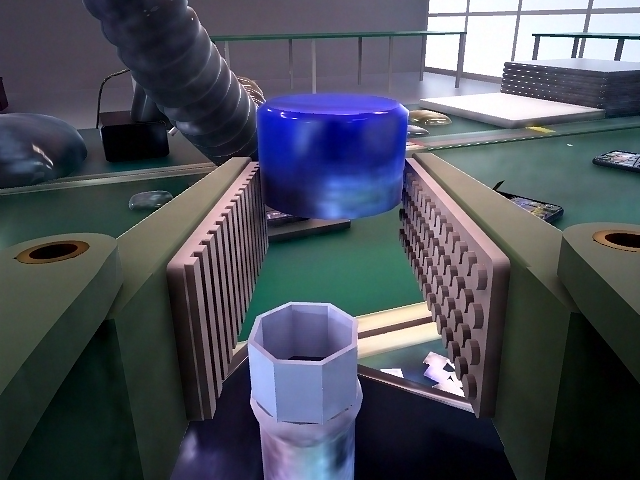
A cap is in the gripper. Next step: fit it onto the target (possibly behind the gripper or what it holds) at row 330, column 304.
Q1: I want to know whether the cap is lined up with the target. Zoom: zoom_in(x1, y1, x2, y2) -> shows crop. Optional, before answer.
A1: zoom_in(90, 30, 460, 400)
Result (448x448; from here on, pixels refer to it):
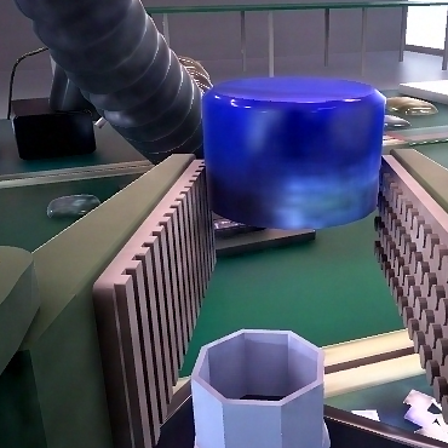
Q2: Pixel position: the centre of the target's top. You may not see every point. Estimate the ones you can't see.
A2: (259, 363)
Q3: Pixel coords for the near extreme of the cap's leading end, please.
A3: (295, 230)
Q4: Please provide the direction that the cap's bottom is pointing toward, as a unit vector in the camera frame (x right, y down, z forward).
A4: [0.00, 0.91, 0.41]
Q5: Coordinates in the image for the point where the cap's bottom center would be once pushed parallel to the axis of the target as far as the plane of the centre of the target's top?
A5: (292, 338)
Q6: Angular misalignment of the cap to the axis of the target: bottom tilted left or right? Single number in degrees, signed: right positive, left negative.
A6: -1.1
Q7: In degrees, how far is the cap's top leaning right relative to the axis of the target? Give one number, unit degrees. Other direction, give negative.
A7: 1.1
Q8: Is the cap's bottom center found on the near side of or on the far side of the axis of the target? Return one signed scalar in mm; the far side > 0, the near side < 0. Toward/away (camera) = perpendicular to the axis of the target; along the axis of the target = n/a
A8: 10
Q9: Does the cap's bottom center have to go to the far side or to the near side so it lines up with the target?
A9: Near side
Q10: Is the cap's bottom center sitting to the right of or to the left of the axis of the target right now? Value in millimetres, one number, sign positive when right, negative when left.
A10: 7
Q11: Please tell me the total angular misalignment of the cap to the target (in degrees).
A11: 1.1
